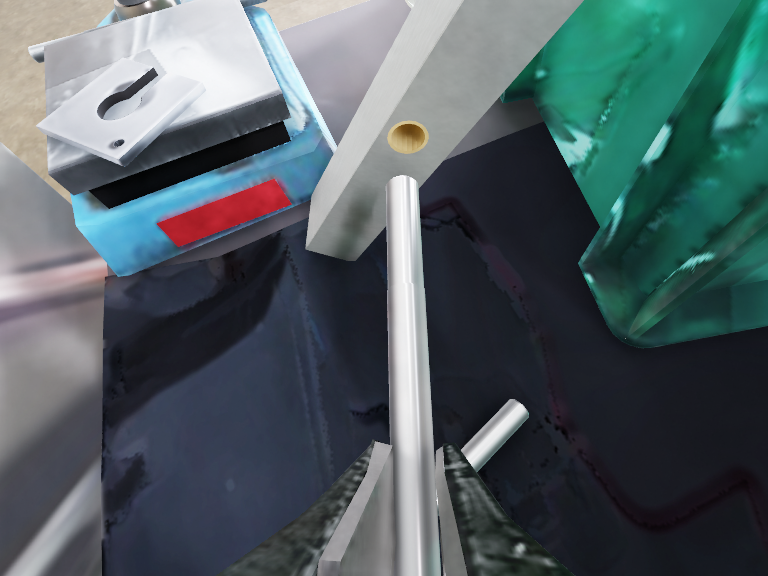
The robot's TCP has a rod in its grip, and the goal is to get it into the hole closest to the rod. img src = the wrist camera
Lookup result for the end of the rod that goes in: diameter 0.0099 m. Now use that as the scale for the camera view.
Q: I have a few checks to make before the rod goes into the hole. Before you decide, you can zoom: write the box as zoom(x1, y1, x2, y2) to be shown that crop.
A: zoom(260, 80, 500, 320)
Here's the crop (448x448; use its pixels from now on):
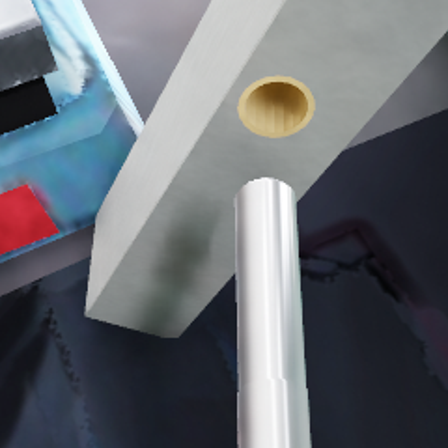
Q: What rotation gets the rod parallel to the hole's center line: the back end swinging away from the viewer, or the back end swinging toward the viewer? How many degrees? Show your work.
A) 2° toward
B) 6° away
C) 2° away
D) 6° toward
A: Leading end at [265, 194]
30 mm back along its center line: [271, 361]
If it were straight, that would be at [268, 351]
The difference has a component of 11.2 px away from the viewer
At about 3.42 px/mm, that's 11.2 / 3.42 = 3.3 mm
Its back end leans asin(3.3 / 30) = 6° that way, so its leading end points toward the viewer
Final answer: D
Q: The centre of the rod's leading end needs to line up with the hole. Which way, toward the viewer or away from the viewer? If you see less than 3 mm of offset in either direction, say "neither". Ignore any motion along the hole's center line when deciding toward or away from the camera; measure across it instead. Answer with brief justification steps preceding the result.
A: Leading end at [265, 194], hole at [276, 108]
Gap along the axis ≈ 21.8 mm
Pushed straight in, it lands at [263, 101]
Its miss has a component of 7.5 px toward the viewer
Scale that way ≈ 4.49 px/mm
Offset = 7.5 / 4.49 = 1.7 mm
Final answer: neither
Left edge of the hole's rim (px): [244, 109]
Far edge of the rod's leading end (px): [265, 212]
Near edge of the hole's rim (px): [275, 81]
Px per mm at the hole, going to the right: 5.6
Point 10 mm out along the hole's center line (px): [277, 148]
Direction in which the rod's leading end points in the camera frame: [-0.01, -0.93, 0.37]
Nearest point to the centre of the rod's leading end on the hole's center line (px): [279, 200]
